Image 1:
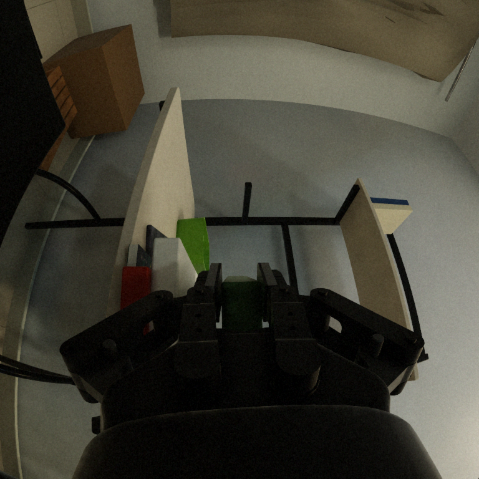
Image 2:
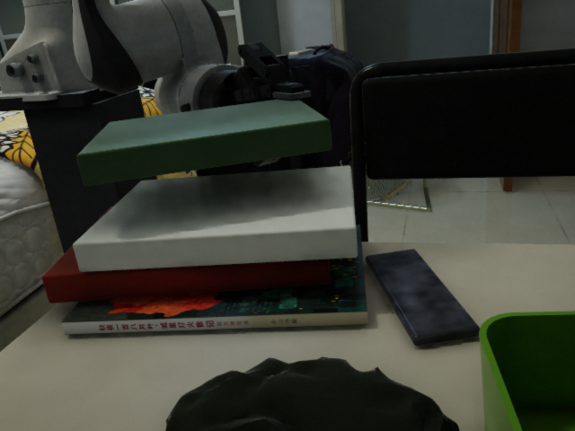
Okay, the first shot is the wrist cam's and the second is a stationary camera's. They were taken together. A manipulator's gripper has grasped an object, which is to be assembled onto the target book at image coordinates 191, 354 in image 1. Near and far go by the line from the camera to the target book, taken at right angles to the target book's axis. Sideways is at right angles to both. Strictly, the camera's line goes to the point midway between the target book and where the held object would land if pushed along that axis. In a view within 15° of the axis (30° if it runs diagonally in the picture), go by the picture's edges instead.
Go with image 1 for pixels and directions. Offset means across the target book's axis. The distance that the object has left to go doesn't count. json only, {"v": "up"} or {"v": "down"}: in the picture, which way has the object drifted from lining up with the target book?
{"v": "down"}

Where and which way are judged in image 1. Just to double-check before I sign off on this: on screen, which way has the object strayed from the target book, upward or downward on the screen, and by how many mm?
Downward, 22 mm

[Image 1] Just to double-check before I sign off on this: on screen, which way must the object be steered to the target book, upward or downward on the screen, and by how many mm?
Upward, 22 mm

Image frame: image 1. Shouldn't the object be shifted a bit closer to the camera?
No

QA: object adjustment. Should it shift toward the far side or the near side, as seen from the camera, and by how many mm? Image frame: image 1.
Far side, 30 mm

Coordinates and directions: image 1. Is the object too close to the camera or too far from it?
Too close
